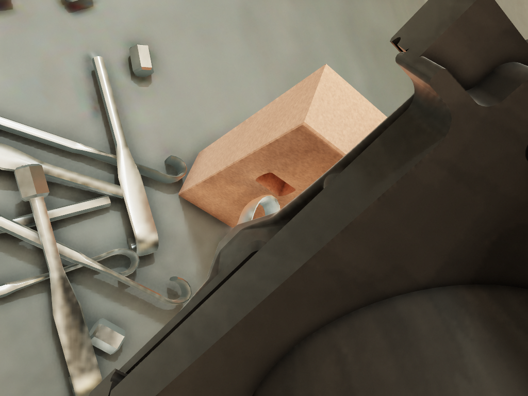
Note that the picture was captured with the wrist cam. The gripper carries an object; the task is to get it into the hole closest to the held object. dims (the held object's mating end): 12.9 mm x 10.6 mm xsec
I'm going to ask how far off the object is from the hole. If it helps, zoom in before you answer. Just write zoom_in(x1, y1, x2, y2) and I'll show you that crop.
zoom_in(230, 160, 330, 260)
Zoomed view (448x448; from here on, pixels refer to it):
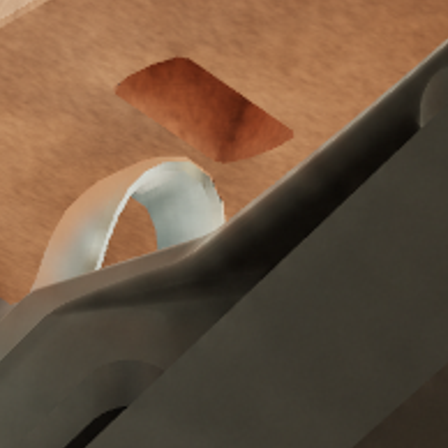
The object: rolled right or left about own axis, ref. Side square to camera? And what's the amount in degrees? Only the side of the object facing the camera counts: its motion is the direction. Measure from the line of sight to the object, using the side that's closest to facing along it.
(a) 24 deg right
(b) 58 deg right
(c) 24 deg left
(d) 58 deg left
a
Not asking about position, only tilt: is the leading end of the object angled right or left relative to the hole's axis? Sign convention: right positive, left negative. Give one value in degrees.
+3
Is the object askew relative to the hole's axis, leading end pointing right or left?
Right
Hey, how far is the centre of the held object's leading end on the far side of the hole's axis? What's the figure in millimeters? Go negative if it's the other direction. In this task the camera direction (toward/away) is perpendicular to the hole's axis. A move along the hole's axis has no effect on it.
+3.5
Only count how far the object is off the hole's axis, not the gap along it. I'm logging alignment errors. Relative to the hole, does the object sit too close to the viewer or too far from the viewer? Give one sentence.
It sits too far from the viewer.
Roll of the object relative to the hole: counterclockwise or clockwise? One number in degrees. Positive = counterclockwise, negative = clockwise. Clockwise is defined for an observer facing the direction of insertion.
+1
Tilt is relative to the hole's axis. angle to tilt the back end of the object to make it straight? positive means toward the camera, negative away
-3°
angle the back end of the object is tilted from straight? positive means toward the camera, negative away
+3°
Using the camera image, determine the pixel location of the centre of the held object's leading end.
(171, 175)
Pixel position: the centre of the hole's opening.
(202, 112)
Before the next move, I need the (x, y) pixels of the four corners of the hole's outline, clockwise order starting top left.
(104, 87), (179, 51), (303, 137), (224, 167)
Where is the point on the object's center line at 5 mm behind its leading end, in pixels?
(152, 218)
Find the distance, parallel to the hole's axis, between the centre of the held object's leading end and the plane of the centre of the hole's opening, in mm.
5.5 mm
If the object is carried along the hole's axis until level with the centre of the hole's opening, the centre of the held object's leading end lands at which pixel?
(190, 126)
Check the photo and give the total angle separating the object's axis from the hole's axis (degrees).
4 deg
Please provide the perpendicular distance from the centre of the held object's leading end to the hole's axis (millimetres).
3.5 mm
